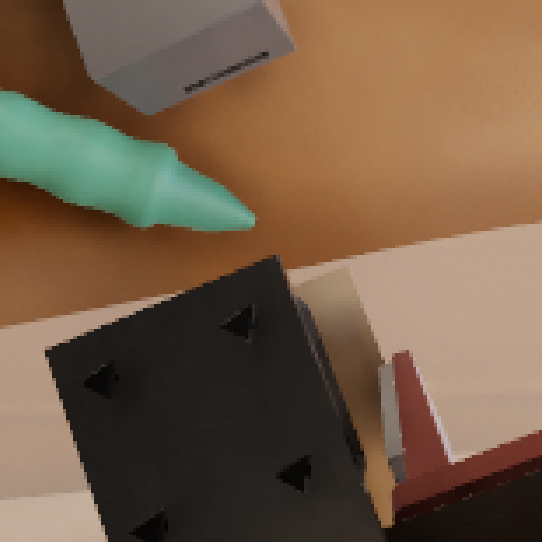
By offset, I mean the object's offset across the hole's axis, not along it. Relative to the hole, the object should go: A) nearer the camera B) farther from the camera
A
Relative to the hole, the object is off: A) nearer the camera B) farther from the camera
B
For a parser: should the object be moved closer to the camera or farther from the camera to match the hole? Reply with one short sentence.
It should be moved closer to the camera.
